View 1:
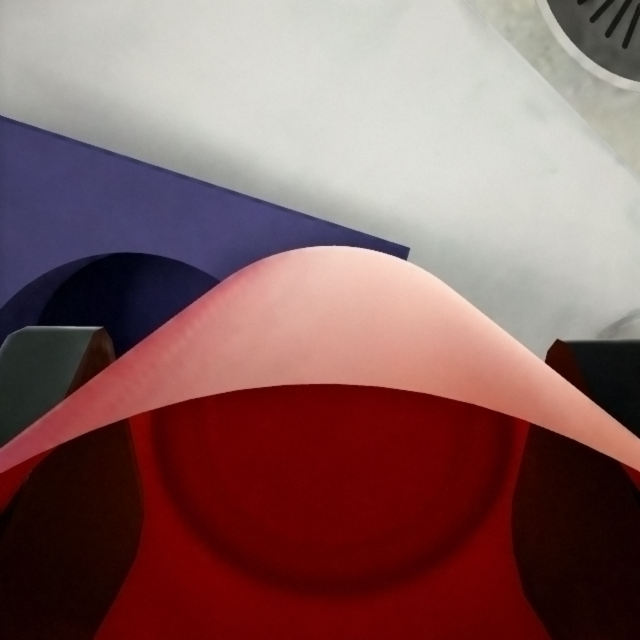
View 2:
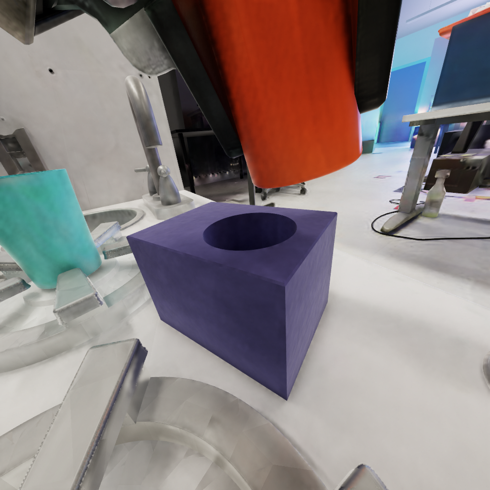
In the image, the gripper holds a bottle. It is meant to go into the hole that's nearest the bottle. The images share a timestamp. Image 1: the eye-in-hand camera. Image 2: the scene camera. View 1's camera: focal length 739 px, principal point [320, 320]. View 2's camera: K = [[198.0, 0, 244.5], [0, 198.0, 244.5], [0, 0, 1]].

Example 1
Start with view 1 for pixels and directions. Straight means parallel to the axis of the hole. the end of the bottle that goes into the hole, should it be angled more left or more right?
left
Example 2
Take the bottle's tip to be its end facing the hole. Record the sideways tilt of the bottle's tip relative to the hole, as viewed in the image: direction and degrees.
Right, 12°
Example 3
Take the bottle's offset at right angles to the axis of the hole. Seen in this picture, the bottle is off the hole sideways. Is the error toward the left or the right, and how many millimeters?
Toward the right, 20.4 mm
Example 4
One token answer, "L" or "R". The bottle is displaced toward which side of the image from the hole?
R
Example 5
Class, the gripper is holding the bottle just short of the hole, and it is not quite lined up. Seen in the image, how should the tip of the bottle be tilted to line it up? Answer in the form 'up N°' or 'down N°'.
down 4°
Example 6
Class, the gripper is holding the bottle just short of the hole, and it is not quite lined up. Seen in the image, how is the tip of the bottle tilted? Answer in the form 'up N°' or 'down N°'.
up 4°
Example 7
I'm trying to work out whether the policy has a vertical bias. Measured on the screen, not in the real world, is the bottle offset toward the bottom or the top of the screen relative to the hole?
Top
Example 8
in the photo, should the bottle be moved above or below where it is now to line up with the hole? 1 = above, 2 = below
2
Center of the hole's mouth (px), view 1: [130, 410]
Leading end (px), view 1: [331, 424]
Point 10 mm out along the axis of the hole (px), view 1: [124, 431]
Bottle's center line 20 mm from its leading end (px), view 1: [330, 511]
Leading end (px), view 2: [303, 170]
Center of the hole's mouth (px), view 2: [249, 227]
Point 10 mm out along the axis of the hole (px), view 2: [246, 203]
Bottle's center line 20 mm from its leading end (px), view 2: [290, 101]
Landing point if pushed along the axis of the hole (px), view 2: [301, 226]
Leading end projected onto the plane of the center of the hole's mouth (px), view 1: [299, 385]
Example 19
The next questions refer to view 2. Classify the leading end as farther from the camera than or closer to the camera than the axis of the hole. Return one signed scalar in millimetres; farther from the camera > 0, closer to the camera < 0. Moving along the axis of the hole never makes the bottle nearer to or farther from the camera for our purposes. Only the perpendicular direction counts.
-1.3
